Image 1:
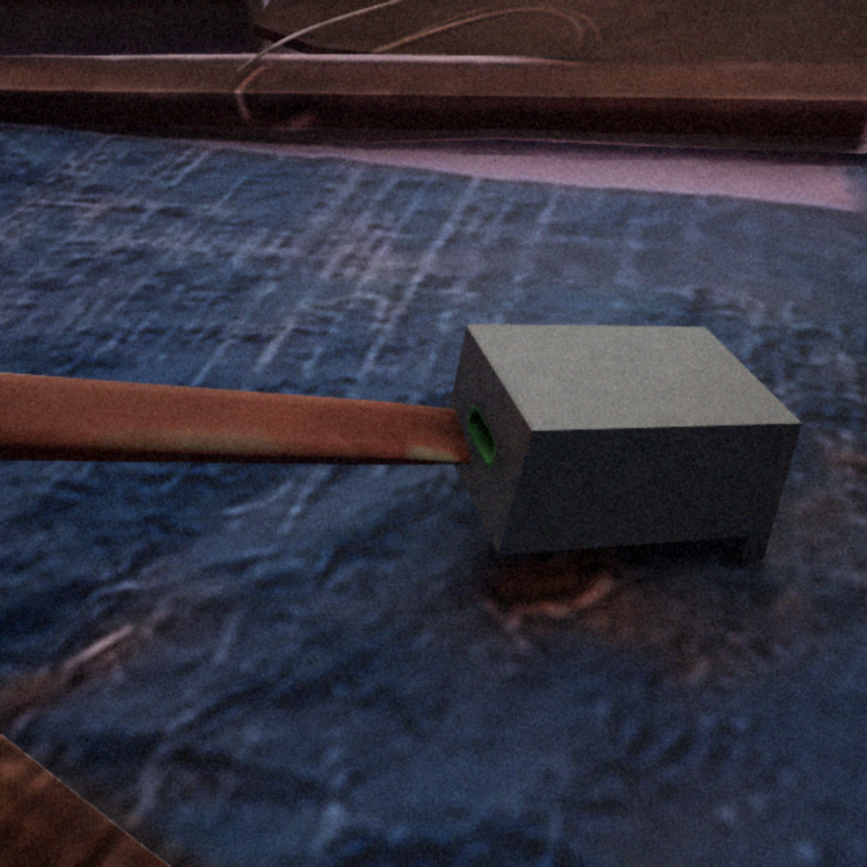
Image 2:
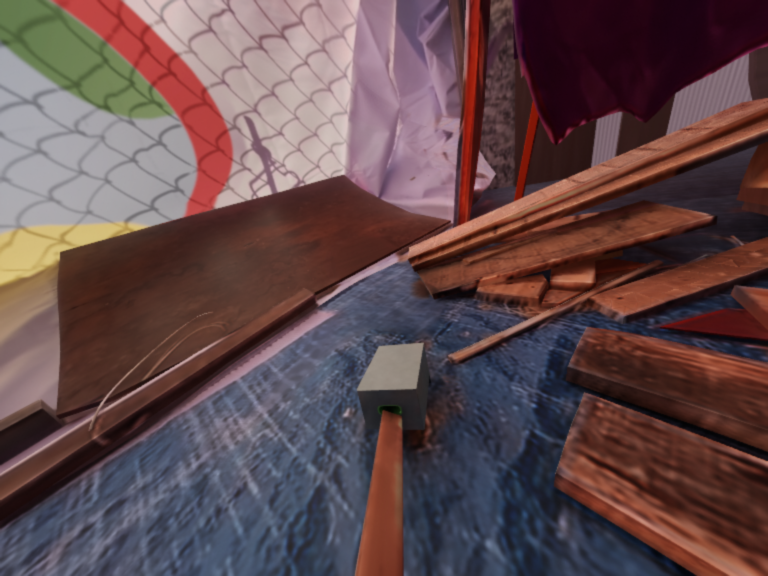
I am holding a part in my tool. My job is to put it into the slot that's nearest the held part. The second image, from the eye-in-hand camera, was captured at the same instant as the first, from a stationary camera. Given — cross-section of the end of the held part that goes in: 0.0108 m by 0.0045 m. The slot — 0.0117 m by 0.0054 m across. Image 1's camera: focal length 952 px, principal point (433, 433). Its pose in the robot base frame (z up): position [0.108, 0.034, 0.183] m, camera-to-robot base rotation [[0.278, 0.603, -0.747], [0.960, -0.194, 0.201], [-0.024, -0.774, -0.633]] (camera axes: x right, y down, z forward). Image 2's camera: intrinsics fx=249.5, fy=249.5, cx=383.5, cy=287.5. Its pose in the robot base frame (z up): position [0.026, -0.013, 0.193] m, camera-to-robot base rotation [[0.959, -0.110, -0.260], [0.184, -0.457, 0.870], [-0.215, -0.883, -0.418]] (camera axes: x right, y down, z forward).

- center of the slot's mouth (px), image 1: (481, 435)
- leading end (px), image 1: (462, 436)
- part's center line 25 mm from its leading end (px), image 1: (332, 429)
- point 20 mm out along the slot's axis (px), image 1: (370, 438)
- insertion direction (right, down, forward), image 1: [0.94, -0.03, 0.33]
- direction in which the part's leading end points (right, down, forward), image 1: [0.82, 0.04, 0.57]
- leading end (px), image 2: (392, 413)
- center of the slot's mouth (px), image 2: (389, 410)
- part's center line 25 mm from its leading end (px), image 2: (389, 445)
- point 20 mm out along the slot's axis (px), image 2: (380, 441)
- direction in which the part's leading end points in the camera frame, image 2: [0.09, -0.03, 1.00]
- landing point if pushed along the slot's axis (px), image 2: (394, 406)
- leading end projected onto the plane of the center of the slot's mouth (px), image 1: (488, 435)
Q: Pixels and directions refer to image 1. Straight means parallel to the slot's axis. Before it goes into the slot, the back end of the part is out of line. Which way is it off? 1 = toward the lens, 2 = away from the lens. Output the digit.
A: 1
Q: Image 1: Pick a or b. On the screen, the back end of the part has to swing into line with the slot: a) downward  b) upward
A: a
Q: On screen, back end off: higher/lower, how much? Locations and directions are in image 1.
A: Higher, 3.6°
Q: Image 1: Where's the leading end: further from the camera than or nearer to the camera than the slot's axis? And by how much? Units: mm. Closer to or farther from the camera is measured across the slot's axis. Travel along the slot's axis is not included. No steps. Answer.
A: 3.5 mm nearer
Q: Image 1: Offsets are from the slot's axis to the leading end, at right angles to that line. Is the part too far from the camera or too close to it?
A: Too close to the camera, by 3.5 mm.
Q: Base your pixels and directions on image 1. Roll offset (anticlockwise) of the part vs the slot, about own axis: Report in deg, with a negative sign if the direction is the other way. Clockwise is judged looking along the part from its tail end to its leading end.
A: -25.3
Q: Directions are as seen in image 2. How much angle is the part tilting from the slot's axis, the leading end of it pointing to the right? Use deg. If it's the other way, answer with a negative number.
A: -4.6
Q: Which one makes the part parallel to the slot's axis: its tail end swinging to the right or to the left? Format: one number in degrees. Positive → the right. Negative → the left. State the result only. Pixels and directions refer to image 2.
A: -4.6
